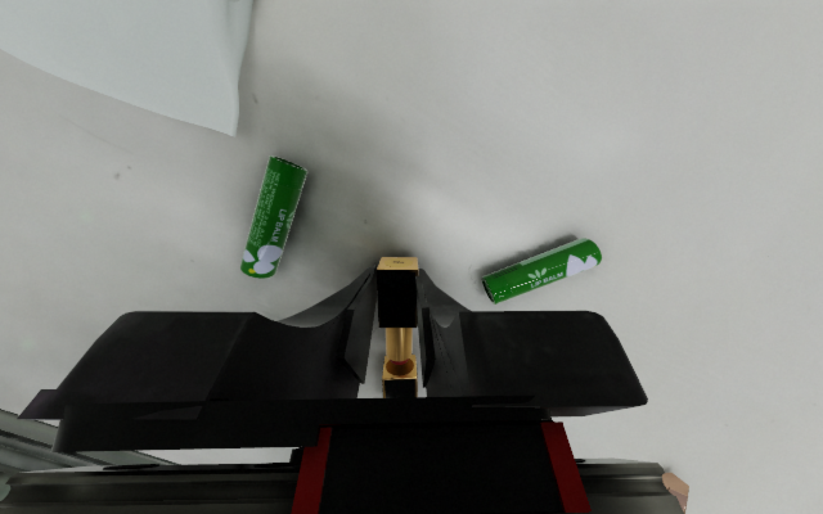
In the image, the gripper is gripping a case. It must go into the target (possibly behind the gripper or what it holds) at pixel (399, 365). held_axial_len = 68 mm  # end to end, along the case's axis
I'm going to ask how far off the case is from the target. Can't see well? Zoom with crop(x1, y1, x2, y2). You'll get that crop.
crop(330, 240, 500, 410)
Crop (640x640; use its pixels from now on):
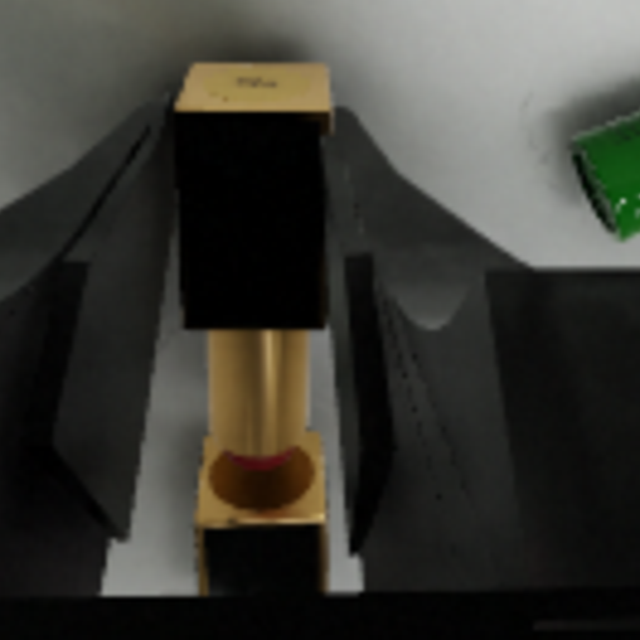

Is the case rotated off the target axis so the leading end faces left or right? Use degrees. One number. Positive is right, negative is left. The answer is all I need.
-1.3

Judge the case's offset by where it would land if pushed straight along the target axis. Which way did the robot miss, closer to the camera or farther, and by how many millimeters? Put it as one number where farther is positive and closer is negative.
-3.1 mm

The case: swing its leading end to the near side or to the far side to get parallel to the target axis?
Near side
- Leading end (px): (259, 447)
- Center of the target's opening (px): (261, 472)
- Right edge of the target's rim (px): (314, 469)
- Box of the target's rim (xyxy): [208, 437, 314, 512]
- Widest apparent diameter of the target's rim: 106 px
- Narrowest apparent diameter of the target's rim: 74 px
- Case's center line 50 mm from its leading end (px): (257, 190)
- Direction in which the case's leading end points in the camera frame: [-0.01, 0.95, 0.30]
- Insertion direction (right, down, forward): [0.02, 0.96, 0.27]
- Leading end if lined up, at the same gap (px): (260, 435)
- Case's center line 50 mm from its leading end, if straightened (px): (249, 186)
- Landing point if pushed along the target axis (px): (260, 484)
